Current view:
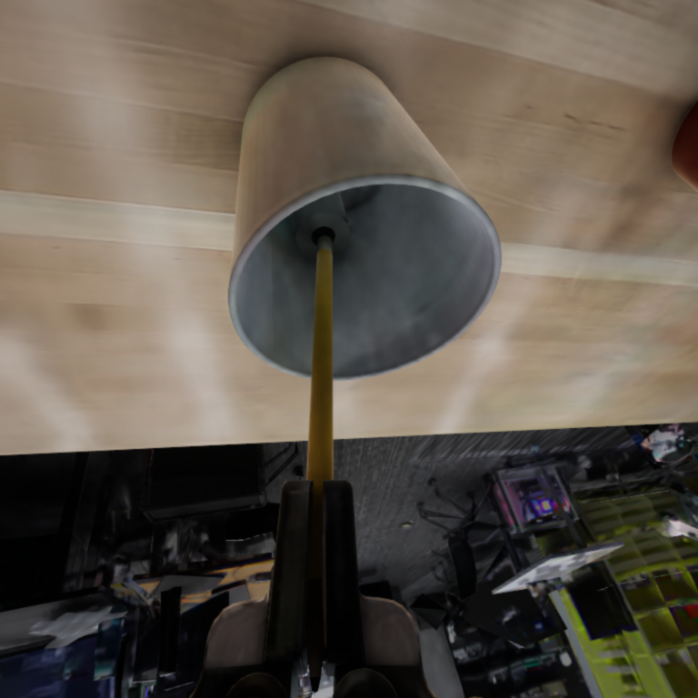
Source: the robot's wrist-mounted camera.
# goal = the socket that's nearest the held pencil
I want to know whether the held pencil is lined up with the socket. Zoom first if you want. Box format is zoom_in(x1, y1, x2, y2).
zoom_in(260, 190, 360, 290)
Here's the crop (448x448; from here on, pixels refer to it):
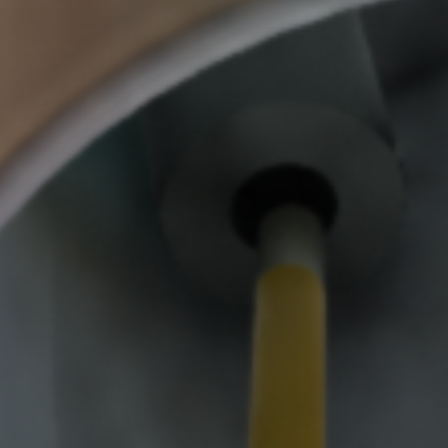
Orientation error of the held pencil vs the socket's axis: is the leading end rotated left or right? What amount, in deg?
7° right
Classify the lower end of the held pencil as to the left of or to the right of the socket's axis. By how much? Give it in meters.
0.0004 m right
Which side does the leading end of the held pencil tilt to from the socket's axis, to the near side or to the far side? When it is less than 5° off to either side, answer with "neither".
far side
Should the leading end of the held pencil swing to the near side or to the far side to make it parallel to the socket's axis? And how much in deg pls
11° to the near side
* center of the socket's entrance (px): [284, 210]
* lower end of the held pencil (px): [291, 226]
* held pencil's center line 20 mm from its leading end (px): [289, 319]
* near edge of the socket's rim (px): [273, 165]
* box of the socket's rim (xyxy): [230, 163, 337, 254]
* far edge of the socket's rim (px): [293, 252]
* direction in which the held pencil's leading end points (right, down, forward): [-0.03, -0.67, 0.74]
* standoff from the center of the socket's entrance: 0.0036 m
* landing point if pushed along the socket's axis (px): [287, 206]
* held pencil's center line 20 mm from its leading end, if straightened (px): [318, 344]
